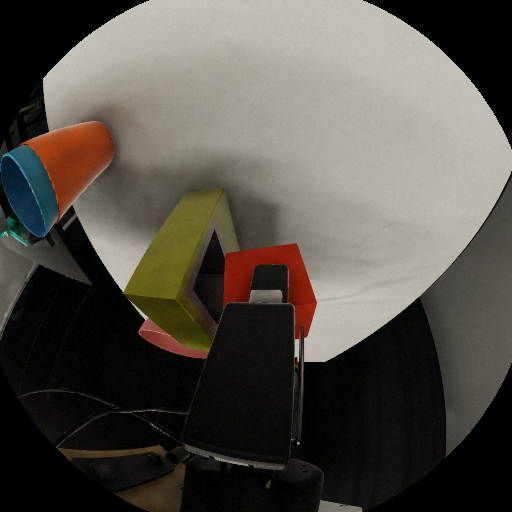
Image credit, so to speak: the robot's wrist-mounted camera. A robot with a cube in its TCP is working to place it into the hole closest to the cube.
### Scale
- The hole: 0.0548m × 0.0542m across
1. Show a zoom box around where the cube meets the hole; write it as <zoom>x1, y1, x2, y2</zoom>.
<zoom>140, 180, 360, 400</zoom>
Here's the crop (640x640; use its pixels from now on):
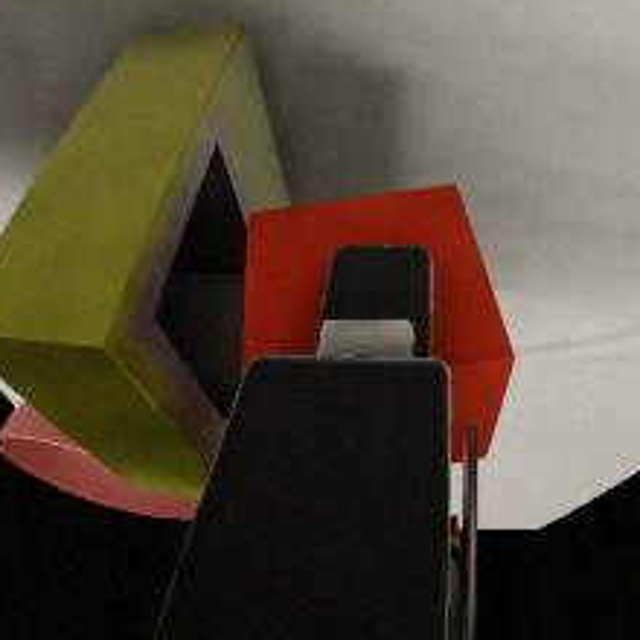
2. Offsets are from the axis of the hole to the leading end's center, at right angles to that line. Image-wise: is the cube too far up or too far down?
Too far down
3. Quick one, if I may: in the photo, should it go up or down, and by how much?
Up, 17 mm
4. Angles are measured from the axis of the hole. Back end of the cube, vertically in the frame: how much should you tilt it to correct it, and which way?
8°, down
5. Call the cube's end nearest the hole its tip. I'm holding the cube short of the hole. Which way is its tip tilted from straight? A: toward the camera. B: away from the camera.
A
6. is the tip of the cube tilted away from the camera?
no
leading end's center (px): (269, 356)
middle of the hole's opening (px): (221, 290)
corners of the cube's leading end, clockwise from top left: (248, 211), (286, 331), (292, 485), (241, 397)
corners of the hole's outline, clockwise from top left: (217, 141), (263, 273), (231, 428), (153, 317)
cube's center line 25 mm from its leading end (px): (364, 344)
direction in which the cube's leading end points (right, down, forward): [-0.99, 0.14, 0.02]
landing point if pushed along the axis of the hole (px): (227, 354)
